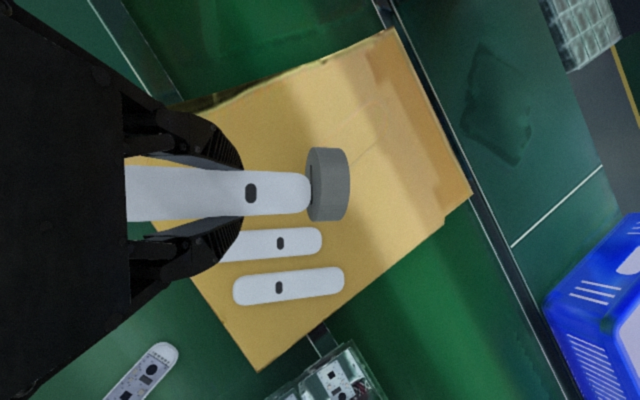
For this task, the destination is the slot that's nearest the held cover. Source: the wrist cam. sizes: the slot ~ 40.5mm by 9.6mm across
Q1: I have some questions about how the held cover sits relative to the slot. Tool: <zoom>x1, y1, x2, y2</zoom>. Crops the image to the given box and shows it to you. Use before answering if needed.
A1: <zoom>160, 90, 370, 300</zoom>
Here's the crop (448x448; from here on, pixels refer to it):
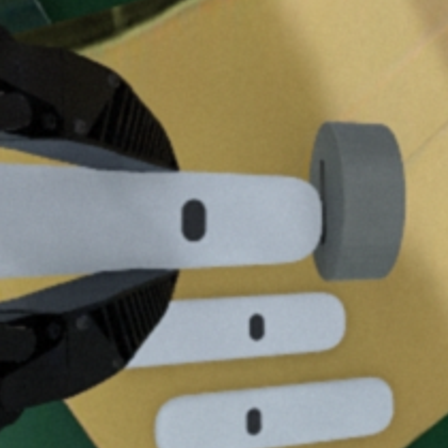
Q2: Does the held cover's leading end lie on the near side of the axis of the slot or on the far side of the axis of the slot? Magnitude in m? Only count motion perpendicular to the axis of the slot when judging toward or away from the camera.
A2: Unclear from this view: probably between 0.0120 m to the near side and 0.0070 m to the far side. I'd look again from closer, or from another side.
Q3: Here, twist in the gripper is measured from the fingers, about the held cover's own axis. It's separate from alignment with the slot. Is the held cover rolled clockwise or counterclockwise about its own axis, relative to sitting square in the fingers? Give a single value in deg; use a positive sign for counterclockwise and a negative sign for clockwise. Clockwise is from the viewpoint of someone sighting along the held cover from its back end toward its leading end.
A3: -1
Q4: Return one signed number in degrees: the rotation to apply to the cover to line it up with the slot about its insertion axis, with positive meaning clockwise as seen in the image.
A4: -6
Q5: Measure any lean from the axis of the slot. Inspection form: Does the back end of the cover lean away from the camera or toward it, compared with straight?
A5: The back end leans 15° toward the camera.
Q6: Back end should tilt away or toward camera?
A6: away
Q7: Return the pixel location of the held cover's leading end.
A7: (321, 219)
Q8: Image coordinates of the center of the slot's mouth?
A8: (322, 202)
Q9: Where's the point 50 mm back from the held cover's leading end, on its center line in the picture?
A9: (214, 220)
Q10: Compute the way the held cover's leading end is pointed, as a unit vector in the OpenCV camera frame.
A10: [0.86, -0.02, 0.51]
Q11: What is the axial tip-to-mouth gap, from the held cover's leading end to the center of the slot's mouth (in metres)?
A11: 0.0014 m
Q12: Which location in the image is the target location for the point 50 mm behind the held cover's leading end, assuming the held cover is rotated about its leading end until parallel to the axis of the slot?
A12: (210, 220)
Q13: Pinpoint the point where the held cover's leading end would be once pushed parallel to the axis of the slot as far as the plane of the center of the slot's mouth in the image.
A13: (324, 219)
